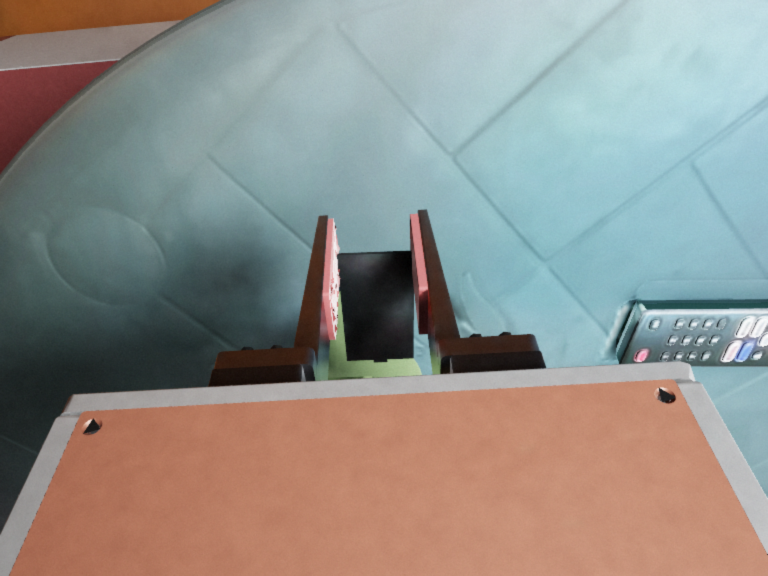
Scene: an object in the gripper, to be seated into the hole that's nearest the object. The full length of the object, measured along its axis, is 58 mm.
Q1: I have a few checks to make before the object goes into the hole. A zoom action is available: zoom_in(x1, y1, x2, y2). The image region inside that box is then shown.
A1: zoom_in(240, 220, 550, 530)
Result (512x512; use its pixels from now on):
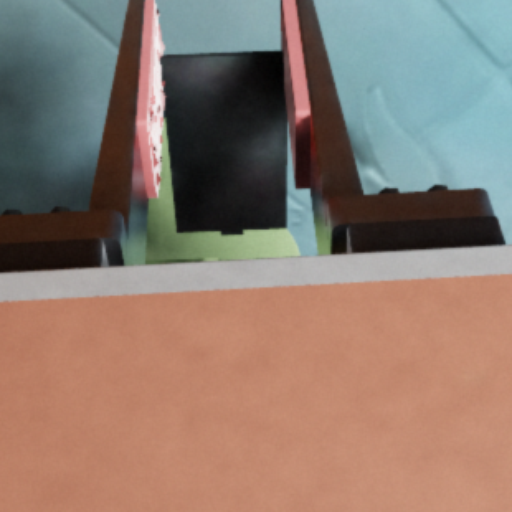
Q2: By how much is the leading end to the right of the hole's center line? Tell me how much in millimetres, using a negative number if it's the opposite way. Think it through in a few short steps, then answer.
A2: Leading end at [232, 233], hole at [179, 265]
Gap along the axis ≈ 29.7 mm
Pushed straight in, it lands at [235, 313]
Its miss has a component of 53.3 px to the right
Scale that way ≈ 3.47 px/mm
Offset = 53.3 / 3.47 = 15.4 mm
Final answer: 15.4
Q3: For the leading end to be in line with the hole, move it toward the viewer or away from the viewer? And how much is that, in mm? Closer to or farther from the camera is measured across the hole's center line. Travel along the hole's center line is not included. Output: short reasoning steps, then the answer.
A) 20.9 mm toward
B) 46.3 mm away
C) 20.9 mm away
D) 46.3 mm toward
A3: Leading end at [232, 233], hole at [179, 265]
Gap along the axis ≈ 29.7 mm
Pushed straight in, it lands at [235, 313]
Its miss has a component of 51.5 px toward the viewer
Scale that way ≈ 2.47 px/mm
Offset = 51.5 / 2.47 = 20.9 mm
Final answer: C
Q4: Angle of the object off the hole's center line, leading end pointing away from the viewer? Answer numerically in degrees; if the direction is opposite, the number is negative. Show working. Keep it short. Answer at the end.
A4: If it were straight, the object would be seen about 49° from end-on
It's seen about 45° from end-on
Its tail end leans 49 - 45 = 4° toward the viewer, so its leading end points away from the viewer
Final answer: 4
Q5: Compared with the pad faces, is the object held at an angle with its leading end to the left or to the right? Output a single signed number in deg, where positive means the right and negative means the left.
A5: -1
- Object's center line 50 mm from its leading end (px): [224, 78]
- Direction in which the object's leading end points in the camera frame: [0.03, 0.79, 0.61]
